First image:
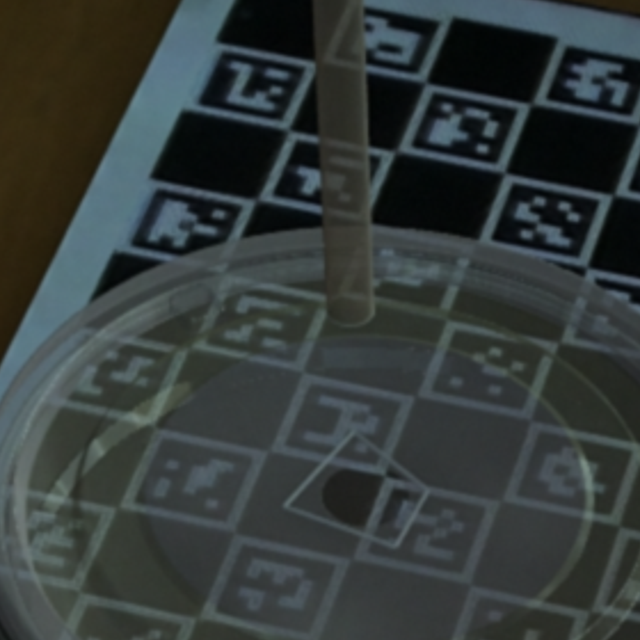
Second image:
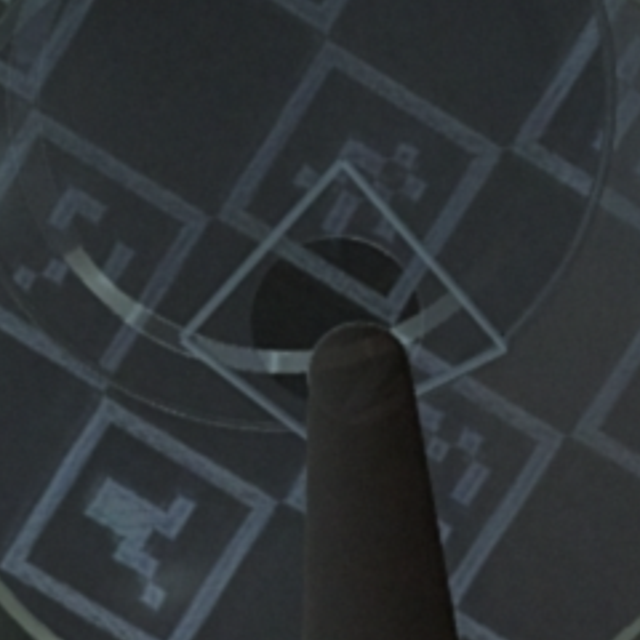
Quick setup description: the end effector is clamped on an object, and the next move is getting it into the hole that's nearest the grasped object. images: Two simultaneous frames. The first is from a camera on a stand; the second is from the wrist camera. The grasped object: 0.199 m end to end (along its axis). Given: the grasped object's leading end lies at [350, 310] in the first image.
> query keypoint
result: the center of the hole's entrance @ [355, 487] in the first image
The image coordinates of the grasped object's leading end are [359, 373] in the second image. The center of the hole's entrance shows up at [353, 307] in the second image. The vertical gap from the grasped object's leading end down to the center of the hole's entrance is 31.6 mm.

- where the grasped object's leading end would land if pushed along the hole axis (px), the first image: [341, 491]
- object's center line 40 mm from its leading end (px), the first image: [340, 65]
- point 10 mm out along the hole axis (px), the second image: [356, 336]
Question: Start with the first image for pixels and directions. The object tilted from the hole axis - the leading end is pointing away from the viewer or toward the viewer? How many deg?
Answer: away, 2°
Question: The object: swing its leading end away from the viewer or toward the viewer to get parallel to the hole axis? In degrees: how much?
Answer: toward, 2°
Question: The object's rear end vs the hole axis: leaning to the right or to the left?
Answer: left
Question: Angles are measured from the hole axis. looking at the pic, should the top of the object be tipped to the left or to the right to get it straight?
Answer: right
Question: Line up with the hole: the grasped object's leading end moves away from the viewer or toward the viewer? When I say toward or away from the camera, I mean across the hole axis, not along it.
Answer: away
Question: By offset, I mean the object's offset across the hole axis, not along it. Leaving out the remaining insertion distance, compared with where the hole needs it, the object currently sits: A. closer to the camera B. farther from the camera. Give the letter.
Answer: A
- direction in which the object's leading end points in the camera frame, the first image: [0.04, 0.68, 0.73]
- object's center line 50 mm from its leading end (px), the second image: [370, 511]
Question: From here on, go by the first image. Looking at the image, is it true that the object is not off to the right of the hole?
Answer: Yes
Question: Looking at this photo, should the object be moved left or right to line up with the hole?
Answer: It should be moved right.
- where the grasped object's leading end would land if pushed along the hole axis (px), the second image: [349, 278]
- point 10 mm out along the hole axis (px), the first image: [358, 431]
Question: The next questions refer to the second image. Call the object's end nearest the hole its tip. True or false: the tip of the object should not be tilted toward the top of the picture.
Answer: False
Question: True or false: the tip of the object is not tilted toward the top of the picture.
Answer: True
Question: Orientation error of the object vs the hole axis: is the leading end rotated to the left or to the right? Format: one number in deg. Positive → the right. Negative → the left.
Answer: 1
